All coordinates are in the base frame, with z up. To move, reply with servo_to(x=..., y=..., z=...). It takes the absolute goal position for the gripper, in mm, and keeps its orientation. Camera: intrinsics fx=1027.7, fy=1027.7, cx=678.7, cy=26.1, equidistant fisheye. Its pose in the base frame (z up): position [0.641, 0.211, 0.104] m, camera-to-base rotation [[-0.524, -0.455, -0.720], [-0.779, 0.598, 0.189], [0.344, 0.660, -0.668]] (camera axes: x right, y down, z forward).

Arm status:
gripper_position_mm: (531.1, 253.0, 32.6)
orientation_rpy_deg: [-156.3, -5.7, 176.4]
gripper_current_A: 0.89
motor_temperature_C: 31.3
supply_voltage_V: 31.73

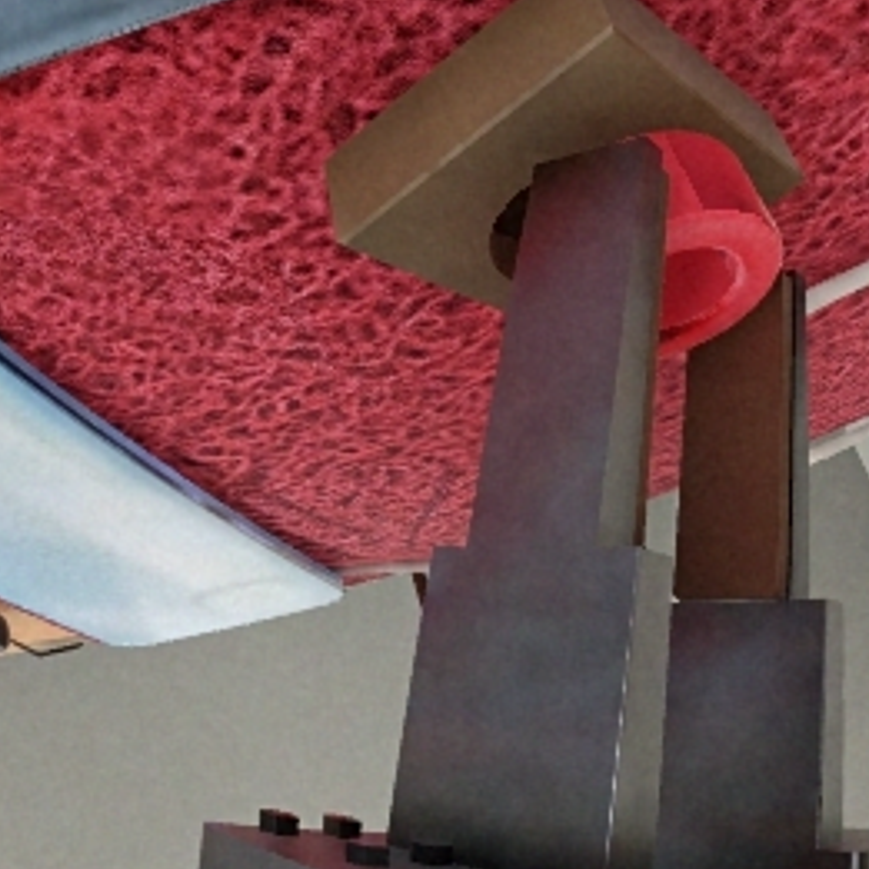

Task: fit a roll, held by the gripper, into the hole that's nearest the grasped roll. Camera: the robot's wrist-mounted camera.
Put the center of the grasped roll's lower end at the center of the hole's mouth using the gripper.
servo_to(x=531.4, y=259.4, z=31.1)

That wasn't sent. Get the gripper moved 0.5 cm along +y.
servo_to(x=531.1, y=258.0, z=32.6)
